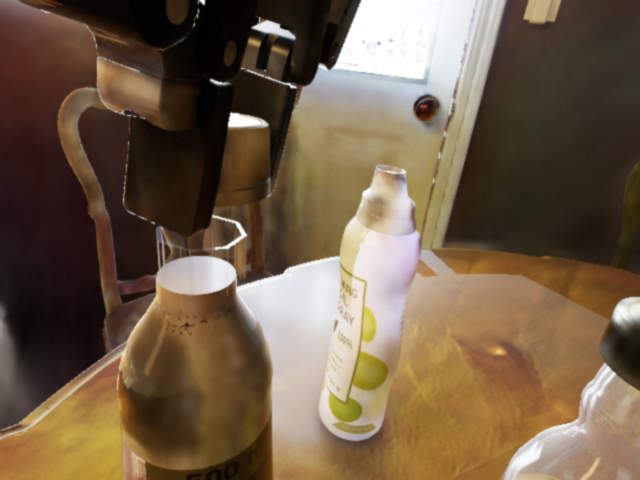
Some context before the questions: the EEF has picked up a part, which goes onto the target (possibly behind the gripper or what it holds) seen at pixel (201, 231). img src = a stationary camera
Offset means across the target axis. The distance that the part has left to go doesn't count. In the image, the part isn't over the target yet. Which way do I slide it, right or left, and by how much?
Left, 3.6 mm

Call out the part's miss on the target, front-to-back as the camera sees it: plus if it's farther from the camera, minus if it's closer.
-2.4 mm

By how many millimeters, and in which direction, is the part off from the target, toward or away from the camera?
2.4 mm toward the camera

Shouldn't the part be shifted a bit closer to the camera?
No
